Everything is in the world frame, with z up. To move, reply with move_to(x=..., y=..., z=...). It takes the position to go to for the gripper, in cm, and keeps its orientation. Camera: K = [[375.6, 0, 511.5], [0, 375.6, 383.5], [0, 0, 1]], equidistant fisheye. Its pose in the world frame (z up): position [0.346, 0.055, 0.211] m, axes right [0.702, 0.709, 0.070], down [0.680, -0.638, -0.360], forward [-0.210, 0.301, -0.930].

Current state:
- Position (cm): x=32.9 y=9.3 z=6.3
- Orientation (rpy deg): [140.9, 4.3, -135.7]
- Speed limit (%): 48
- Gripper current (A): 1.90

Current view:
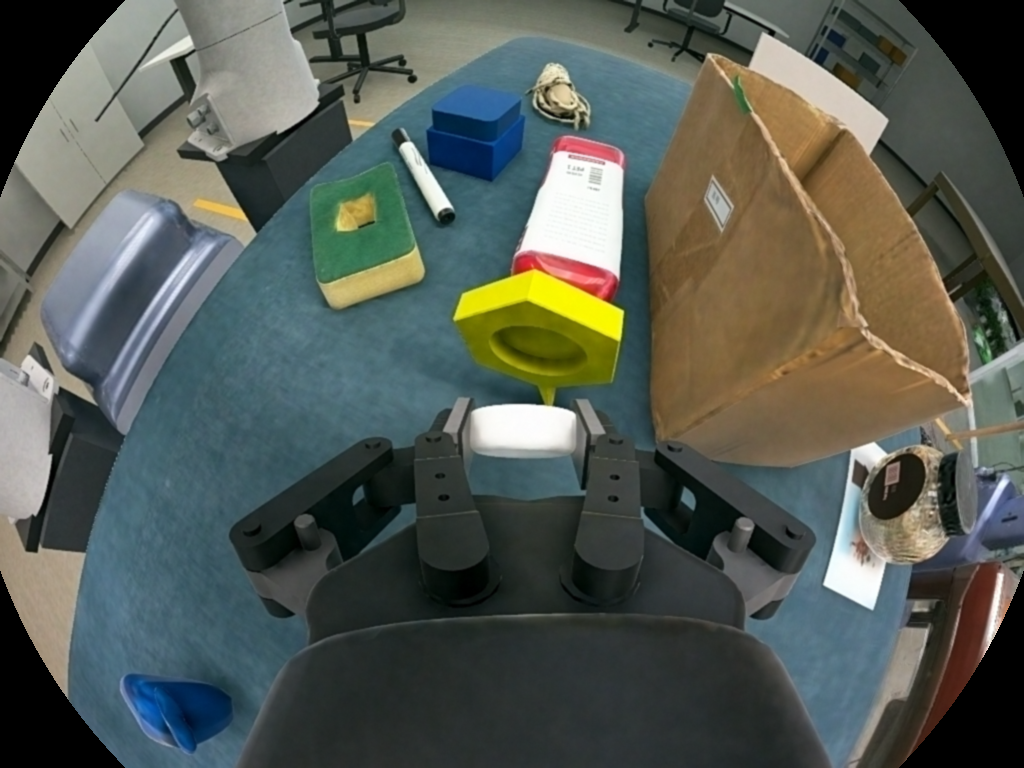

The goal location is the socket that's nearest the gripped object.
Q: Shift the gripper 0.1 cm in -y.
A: move_to(x=32.9, y=9.2, z=6.3)
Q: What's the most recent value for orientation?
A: [140.9, 4.3, -135.7]
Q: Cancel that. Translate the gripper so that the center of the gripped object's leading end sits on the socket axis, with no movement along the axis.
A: move_to(x=32.9, y=9.3, z=6.3)
